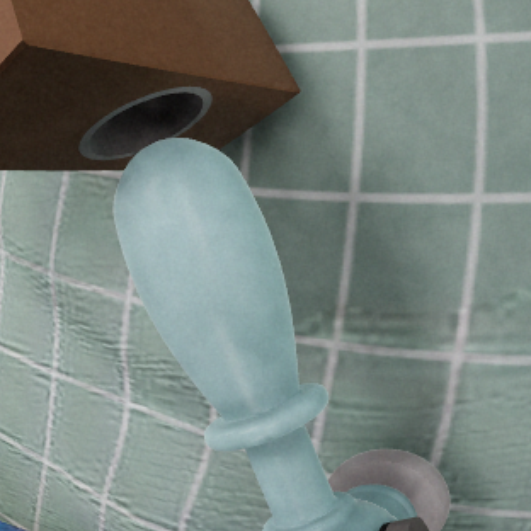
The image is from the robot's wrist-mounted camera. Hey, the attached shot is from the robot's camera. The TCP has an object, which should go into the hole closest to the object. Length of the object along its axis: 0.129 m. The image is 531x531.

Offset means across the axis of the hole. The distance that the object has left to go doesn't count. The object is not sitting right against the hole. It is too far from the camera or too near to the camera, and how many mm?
Too near to the camera, by 14.7 mm.
